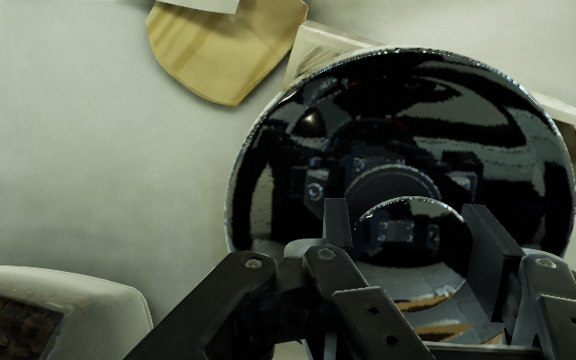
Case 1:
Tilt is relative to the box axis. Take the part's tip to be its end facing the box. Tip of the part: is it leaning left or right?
Left.
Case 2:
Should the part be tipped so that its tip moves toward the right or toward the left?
Its tip should move toward the right.
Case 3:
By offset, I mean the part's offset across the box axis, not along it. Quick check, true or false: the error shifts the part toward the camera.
True
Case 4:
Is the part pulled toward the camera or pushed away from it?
pulled
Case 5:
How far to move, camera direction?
13.1 mm away from the camera.
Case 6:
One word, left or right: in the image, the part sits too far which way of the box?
left
